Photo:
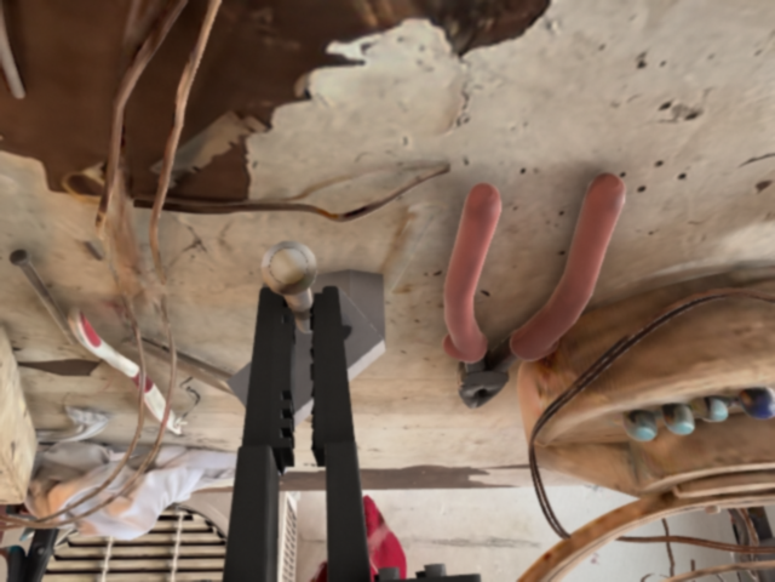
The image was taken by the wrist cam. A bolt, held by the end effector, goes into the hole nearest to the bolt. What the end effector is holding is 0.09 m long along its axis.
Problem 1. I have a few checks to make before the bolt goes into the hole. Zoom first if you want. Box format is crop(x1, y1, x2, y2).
crop(210, 280, 350, 420)
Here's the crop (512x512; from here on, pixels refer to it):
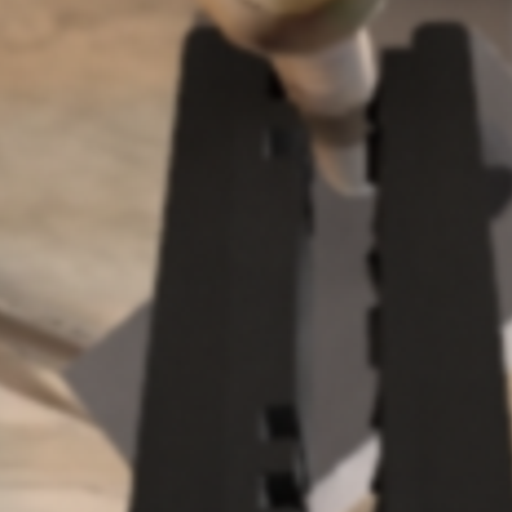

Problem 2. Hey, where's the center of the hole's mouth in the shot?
(460, 170)

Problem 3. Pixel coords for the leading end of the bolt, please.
(356, 164)

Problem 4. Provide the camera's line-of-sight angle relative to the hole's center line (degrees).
9 degrees

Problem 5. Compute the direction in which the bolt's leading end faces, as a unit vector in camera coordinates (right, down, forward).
[-0.10, 0.16, 0.98]

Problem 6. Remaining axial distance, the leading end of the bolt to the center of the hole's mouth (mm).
Can't tell exactly from nearly end-on: roughly 2 to 22 mm. A look from the side would settle it.

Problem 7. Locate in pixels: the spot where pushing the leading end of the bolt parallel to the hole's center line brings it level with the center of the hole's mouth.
(369, 176)

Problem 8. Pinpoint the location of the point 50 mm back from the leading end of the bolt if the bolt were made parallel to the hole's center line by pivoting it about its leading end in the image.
(242, 58)

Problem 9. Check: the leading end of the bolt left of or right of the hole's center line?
Left

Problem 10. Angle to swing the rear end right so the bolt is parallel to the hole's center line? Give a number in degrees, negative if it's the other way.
-6

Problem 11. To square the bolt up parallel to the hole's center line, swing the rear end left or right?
Left

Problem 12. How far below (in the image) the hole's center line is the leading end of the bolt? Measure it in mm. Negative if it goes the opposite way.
0.5

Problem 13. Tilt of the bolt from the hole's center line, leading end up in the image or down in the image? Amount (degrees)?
Up, 1 degree
